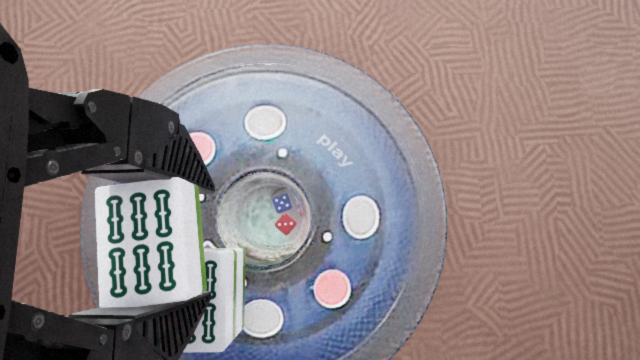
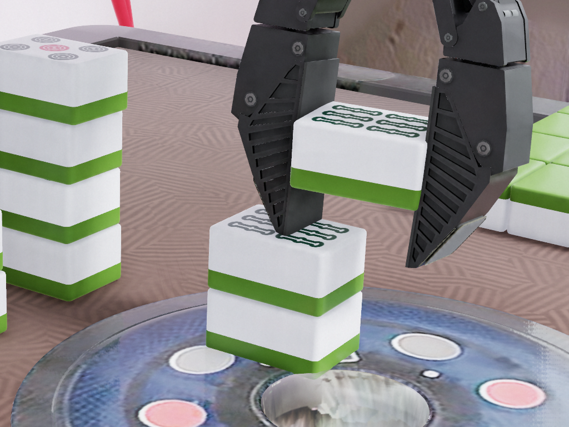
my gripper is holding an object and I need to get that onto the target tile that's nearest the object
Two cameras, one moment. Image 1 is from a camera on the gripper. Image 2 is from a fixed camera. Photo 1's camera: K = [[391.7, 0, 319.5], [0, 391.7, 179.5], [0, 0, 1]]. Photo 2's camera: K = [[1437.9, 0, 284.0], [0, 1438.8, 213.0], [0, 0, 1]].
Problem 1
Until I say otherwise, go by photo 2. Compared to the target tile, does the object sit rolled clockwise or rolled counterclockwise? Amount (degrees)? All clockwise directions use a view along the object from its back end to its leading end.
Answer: Counterclockwise, 7 degrees
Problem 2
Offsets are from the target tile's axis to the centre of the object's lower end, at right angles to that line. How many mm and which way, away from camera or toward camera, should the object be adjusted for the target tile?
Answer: 8.9 mm away from the camera.
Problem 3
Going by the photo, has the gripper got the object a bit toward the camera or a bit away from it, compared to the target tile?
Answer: A bit toward the camera, 8.9 mm.
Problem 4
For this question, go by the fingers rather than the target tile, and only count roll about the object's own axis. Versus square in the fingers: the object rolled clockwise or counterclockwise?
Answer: Counterclockwise
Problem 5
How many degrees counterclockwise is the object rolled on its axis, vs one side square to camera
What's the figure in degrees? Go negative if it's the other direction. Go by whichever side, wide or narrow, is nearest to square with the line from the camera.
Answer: -20
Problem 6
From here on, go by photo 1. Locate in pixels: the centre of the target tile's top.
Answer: [190, 301]
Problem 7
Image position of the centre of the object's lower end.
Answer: [165, 242]
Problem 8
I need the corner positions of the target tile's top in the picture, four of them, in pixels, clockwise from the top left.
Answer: [157, 251], [227, 250], [224, 353], [151, 353]
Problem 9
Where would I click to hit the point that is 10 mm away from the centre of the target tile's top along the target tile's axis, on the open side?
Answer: [183, 304]
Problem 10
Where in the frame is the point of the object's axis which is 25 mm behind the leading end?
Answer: [140, 242]
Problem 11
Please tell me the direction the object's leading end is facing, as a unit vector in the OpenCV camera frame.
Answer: [0.00, 0.15, 0.99]
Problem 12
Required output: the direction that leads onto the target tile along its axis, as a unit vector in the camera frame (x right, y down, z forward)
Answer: [0.01, 0.14, 0.99]
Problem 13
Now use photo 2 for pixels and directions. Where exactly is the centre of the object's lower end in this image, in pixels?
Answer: [369, 186]
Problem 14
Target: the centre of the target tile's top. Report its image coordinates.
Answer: [288, 227]
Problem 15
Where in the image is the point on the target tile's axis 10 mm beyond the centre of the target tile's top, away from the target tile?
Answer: [290, 201]
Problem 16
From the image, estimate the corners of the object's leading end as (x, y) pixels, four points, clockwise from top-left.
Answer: [287, 187], [325, 163], [449, 185], [417, 213]
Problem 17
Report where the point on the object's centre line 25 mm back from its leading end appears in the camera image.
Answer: [374, 120]
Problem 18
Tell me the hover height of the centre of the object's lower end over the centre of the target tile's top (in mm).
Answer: 20.5 mm
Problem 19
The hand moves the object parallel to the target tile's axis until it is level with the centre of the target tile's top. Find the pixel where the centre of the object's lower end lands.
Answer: [366, 239]
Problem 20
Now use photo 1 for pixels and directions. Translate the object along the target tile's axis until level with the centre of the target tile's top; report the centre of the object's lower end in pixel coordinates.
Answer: [180, 241]
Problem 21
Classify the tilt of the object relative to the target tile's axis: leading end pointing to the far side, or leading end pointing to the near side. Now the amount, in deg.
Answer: 0 degrees
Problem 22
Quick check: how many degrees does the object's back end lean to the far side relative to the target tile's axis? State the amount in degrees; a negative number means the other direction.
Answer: 0
